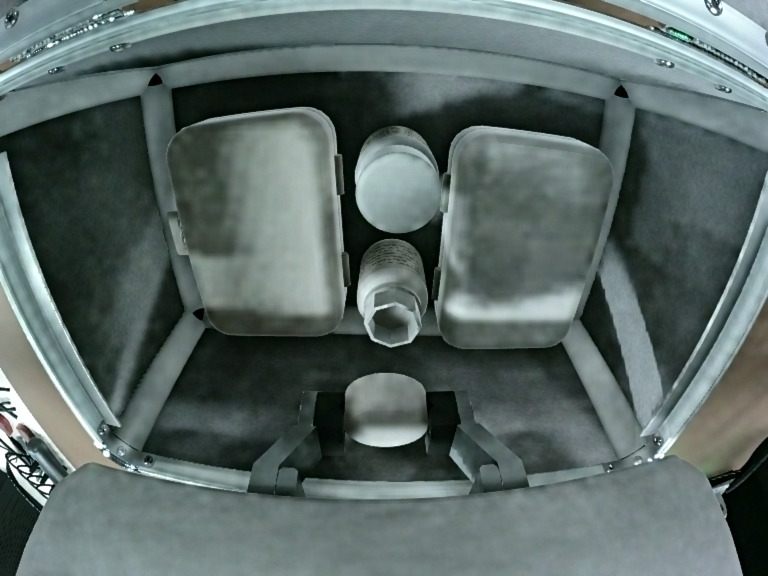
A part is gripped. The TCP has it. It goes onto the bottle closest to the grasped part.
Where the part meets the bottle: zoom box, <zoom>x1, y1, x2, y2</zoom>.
<zoom>290, 250, 490, 450</zoom>
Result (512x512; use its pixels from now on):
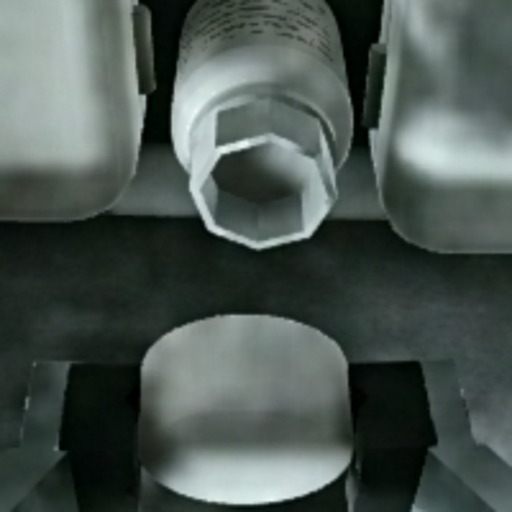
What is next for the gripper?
Tilt the part's rear end 8° to the near side, pivoting on its leading end. Shift the part 3 mm right and 7 mm to the near side. Then slide it straight on.
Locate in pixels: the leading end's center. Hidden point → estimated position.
(244, 374)
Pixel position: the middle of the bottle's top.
(263, 194)
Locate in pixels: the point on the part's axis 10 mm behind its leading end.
(245, 433)
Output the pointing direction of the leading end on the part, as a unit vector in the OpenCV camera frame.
[-0.01, -0.65, 0.76]
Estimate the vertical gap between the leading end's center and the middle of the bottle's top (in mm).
33 mm
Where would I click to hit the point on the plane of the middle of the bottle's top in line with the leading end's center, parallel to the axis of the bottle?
(244, 227)
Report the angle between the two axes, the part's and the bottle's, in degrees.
8°
